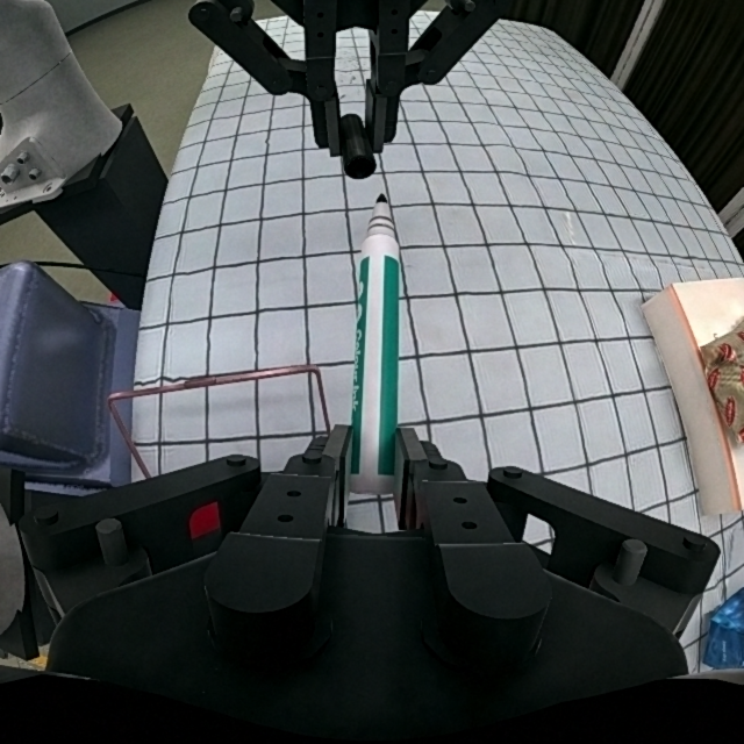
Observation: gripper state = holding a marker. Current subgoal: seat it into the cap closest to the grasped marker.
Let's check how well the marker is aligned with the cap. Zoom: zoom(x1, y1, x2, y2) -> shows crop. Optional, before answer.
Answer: zoom(320, 140, 440, 260)
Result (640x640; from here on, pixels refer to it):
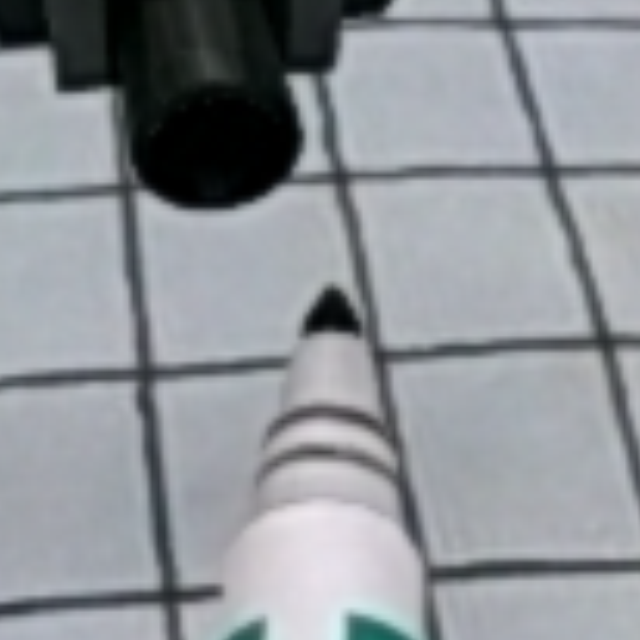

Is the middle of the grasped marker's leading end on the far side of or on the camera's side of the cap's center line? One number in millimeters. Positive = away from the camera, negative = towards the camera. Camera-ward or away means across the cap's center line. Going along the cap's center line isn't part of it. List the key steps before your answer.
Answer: Leading end at (333, 290), cap at (218, 151)
Gap along the axis ≈ 17.4 mm
Pushed straight in, it lands at (302, 170)
Its miss has a component of 36.4 px away from the camera
Scale that way ≈ 7.85 px/mm
Offset = 36.4 / 7.85 = 4.6 mm
Answer: 4.6

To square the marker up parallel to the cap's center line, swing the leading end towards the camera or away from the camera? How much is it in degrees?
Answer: away, 1°

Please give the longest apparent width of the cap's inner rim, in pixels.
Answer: 141 px

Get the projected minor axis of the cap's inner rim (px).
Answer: 102 px

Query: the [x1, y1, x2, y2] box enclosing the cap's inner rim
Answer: [148, 98, 287, 201]

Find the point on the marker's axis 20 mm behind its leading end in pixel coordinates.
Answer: (328, 461)

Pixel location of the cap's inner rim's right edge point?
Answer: (286, 136)

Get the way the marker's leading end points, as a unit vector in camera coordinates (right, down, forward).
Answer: [0.04, -0.96, 0.29]
